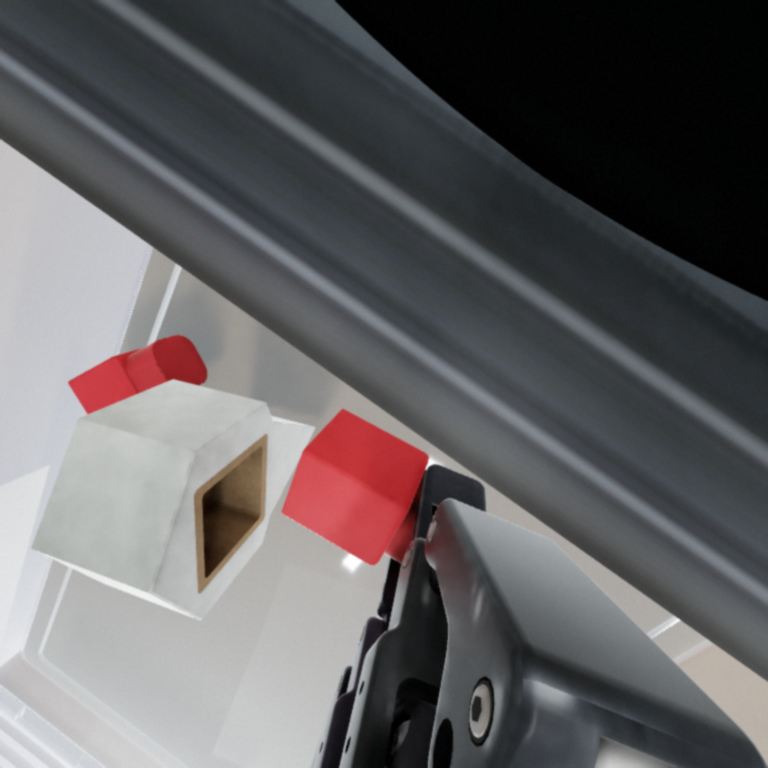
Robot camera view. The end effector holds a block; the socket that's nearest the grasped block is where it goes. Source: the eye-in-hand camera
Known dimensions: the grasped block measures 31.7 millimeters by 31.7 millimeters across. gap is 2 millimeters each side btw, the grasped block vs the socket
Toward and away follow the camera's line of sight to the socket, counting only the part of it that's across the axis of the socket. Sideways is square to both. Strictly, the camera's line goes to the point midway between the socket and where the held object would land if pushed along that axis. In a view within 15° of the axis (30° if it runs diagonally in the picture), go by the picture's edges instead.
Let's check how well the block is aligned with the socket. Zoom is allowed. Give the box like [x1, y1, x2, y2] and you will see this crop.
[140, 250, 510, 620]
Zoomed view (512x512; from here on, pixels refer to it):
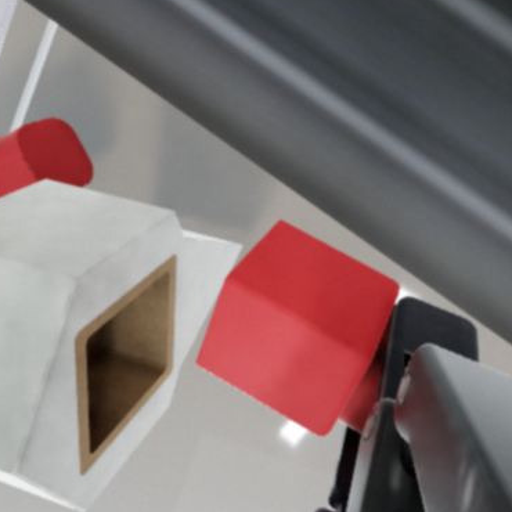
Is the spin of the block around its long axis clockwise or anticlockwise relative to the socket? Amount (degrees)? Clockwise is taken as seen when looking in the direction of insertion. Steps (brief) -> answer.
Across its leading end, its midline runs from [224, 329] to [256, 243]
Matched to the socket, that would run from [221, 332] to [258, 241]
So it's rolled about 5° anticlockwise
So: 5° anticlockwise
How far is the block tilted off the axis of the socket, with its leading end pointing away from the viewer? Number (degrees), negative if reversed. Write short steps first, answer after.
If it were straight, the block would be seen about 71° from end-on
It's seen about 79° from end-on
Its tail end leans 79 - 71 = 8° away from the viewer, so its leading end points toward the viewer
So: -8
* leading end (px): [239, 288]
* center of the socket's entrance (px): [132, 356]
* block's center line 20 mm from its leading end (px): [304, 325]
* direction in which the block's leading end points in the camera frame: [-0.88, -0.46, 0.12]
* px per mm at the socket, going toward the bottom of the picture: 4.0
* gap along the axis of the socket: 23.9 mm
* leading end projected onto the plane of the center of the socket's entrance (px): [159, 266]
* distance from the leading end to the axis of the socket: 24.6 mm
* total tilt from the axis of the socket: 15°
